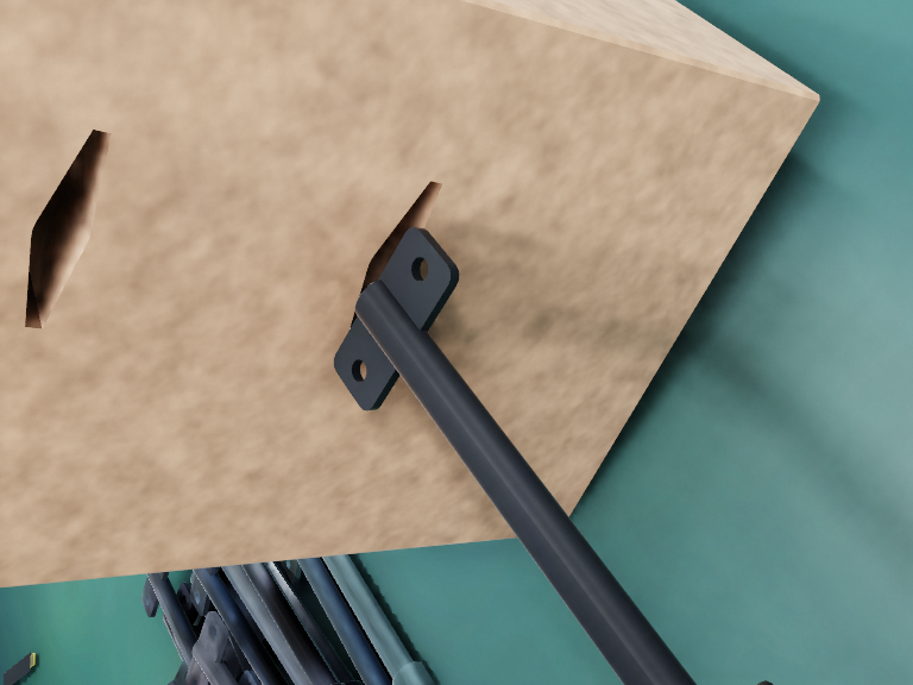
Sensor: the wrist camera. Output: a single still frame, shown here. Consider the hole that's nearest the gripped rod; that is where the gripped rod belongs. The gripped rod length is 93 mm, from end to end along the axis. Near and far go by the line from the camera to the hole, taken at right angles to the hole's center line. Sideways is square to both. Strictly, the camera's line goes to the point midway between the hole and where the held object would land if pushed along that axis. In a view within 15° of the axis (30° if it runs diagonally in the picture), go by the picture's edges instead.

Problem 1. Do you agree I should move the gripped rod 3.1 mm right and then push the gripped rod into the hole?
Not yet. Swing the gripped rod's back end 4° left and 12° toward the camera, pivoting on its leading end. Then make that move, and slide it straight in.
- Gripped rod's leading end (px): [370, 295]
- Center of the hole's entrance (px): [389, 264]
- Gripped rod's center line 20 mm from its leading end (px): [485, 450]
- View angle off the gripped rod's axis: 55°
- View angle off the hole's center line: 42°
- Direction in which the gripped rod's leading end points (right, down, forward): [-0.54, -0.69, 0.49]
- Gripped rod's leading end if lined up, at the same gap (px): [397, 277]
